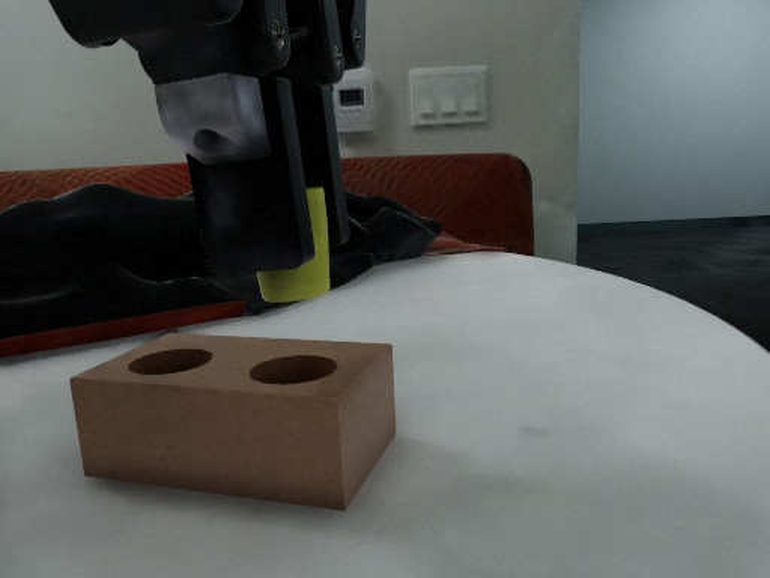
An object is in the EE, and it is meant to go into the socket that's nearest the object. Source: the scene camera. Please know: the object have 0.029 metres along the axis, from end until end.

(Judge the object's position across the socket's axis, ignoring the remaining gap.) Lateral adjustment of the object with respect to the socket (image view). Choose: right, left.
Left

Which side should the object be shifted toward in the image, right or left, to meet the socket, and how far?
Left, 2 mm

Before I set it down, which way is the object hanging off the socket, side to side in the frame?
Right

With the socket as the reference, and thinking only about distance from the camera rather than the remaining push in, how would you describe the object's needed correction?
Closer to the camera

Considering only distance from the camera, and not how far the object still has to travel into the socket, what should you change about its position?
Move it closer to the camera

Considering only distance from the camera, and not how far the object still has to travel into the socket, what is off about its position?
It is too far from the camera

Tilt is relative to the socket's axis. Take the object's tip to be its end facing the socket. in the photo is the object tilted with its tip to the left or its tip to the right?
right

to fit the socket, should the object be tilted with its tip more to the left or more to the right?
left
